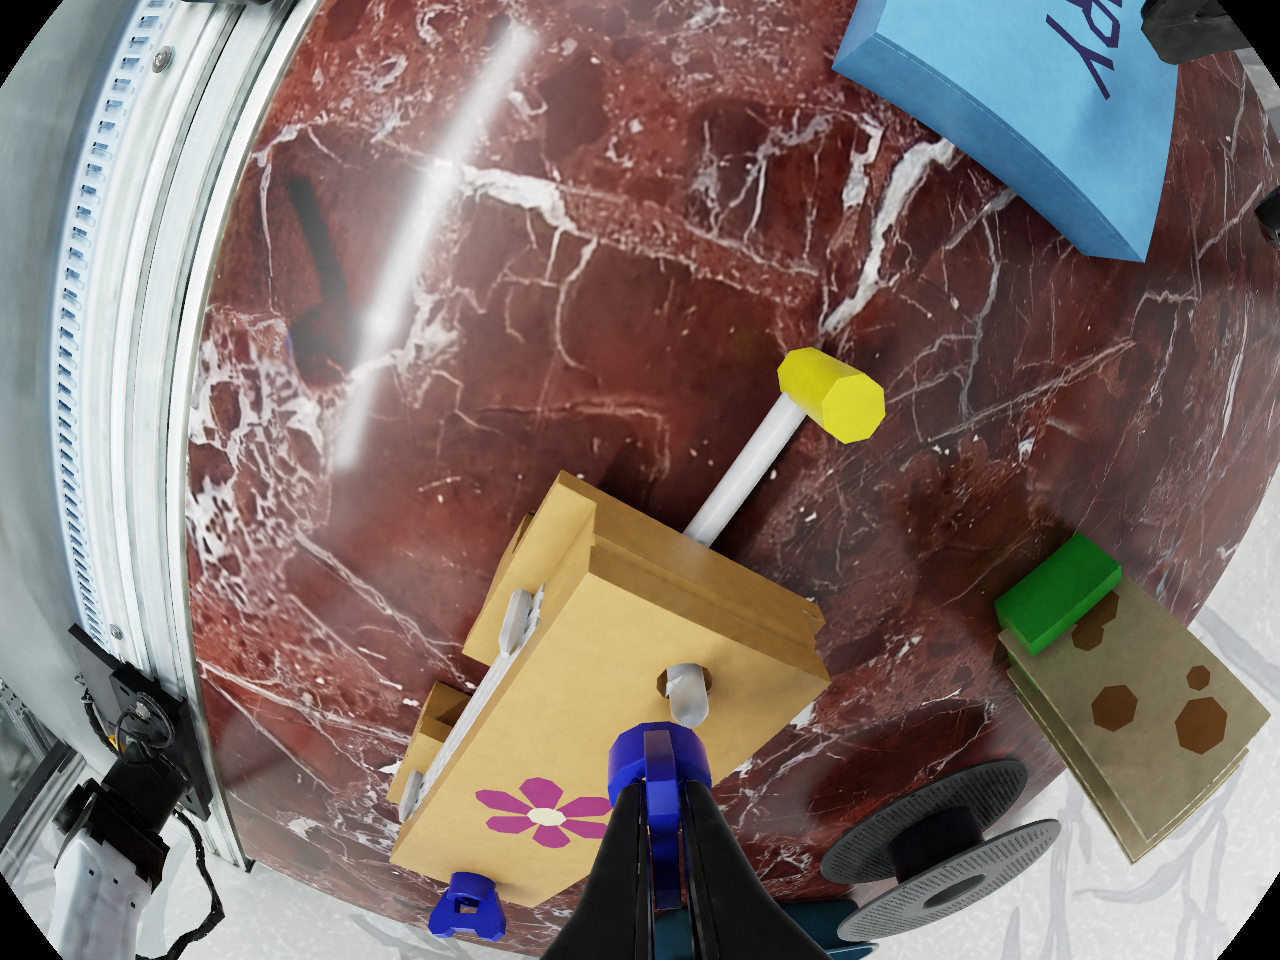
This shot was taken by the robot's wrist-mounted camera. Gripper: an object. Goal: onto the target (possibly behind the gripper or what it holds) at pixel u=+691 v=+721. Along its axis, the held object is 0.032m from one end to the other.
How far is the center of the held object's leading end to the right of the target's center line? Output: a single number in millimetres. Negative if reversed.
-9
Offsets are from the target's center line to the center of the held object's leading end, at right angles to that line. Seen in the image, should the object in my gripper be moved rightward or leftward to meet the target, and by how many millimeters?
Rightward, 9 mm
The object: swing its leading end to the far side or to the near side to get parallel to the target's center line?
near side
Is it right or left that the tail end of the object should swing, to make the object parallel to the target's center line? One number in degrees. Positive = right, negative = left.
-1
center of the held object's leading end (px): (657, 756)
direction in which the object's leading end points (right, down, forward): [-0.02, -0.18, 0.98]
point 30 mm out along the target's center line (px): (705, 829)
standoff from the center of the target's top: 10 mm
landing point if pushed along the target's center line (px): (654, 723)
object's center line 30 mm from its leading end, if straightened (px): (665, 876)
